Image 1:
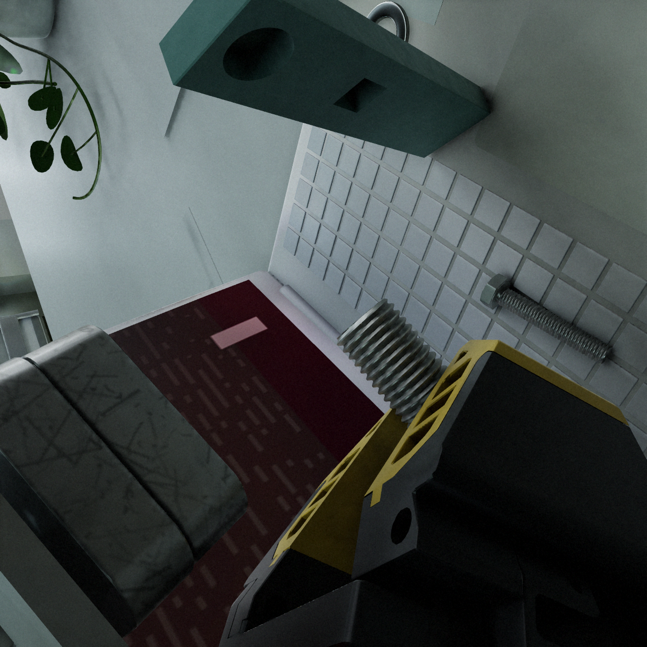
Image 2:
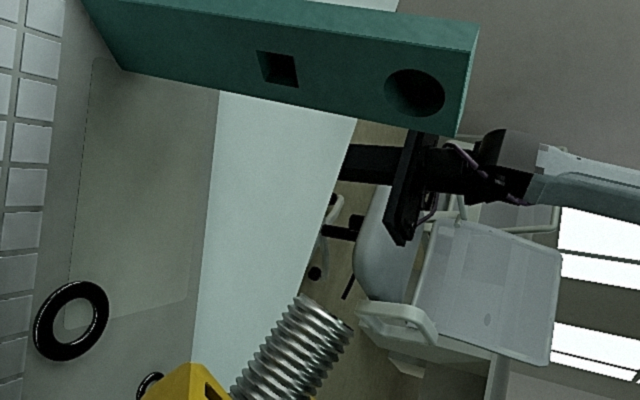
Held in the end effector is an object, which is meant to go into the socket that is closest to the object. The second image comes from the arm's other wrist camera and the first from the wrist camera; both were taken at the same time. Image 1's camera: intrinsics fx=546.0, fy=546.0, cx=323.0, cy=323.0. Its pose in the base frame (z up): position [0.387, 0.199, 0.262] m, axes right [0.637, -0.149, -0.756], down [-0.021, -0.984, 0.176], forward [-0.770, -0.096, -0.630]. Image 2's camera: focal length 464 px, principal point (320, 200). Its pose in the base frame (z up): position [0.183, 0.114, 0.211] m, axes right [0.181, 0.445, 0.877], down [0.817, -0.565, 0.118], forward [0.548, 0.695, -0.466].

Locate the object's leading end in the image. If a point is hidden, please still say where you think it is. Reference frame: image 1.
(359, 318)

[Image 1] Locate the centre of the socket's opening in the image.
(258, 55)

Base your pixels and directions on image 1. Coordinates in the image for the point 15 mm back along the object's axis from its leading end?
(394, 360)

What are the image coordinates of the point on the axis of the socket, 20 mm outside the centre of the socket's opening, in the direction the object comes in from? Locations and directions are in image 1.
(280, 113)

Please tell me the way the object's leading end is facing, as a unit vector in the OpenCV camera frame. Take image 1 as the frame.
[-0.64, -0.76, 0.05]

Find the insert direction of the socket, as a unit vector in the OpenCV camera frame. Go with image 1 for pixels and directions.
[-0.34, -0.93, 0.15]

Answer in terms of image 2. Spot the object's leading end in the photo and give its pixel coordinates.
(328, 311)

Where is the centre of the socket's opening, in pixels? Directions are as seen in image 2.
(413, 94)

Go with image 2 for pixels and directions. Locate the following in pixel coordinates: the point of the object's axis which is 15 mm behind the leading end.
(295, 359)

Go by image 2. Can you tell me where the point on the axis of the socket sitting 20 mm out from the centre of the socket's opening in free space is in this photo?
(397, 134)

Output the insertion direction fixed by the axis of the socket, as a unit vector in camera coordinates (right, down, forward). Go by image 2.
[0.37, -0.79, 0.49]

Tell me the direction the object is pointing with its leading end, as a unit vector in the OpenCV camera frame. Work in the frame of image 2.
[0.58, -0.79, 0.20]

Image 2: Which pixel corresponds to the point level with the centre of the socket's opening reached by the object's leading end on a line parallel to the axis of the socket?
(413, 95)

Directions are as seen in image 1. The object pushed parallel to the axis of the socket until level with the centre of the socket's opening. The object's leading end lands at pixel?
(260, 54)

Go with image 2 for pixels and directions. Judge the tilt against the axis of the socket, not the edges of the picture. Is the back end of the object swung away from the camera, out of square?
Yes

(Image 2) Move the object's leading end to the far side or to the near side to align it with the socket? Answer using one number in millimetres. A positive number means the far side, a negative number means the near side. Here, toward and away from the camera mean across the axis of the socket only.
-0.6

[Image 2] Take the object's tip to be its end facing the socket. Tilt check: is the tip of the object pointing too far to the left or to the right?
right

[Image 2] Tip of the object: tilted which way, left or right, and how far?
13.0° to the right

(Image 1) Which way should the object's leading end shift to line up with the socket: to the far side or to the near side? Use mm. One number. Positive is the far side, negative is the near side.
+0.4
